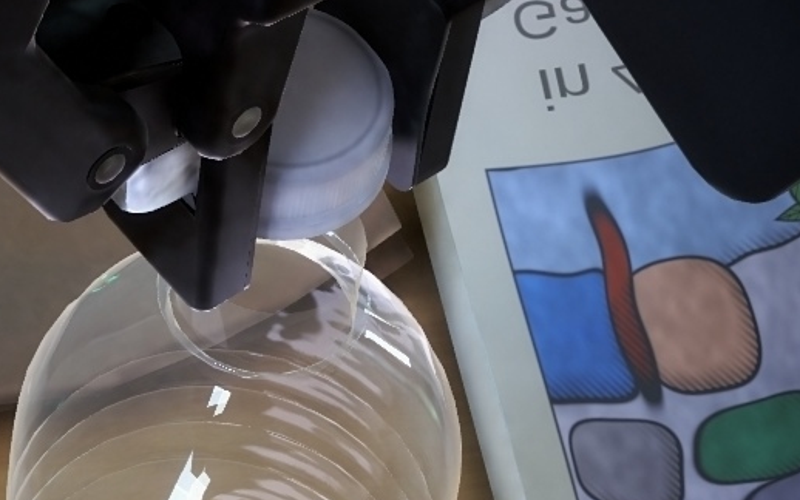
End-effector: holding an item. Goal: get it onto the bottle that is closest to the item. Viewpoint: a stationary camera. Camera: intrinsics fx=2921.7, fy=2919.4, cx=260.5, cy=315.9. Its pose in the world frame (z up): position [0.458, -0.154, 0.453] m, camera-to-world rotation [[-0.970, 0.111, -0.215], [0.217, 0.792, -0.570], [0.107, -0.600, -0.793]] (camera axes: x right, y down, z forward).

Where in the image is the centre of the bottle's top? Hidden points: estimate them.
(264, 286)

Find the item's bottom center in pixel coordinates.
(274, 145)

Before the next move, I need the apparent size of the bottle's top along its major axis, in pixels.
215 px

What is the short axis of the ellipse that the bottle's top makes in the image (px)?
168 px

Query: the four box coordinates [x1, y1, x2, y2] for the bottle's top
[158, 202, 371, 373]

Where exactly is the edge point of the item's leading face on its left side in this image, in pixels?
(159, 126)

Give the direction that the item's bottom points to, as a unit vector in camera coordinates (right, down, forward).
[-0.09, 0.54, 0.84]

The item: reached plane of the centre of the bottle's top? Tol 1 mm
No

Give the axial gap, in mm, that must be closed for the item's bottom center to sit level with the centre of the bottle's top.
24.0 mm

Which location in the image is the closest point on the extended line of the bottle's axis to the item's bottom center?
(286, 165)

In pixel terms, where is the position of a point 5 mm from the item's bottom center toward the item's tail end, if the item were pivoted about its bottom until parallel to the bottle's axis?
(279, 119)

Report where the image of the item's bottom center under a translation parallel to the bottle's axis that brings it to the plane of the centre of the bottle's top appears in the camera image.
(253, 266)

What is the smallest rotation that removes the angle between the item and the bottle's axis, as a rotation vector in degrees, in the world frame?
[4, -2, 0]

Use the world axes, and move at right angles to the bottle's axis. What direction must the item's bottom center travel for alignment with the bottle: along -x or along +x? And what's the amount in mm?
-x, 0.7 mm

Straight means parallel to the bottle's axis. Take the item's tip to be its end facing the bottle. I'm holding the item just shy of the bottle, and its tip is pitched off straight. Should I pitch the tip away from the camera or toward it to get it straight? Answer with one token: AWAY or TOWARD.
TOWARD

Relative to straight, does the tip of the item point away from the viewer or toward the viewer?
away

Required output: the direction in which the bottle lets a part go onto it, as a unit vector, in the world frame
[0.00, 0.00, -1.00]

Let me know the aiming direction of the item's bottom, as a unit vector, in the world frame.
[-0.04, -0.07, -1.00]

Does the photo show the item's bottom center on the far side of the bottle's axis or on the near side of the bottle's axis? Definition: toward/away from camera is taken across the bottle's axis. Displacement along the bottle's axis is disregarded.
Far side
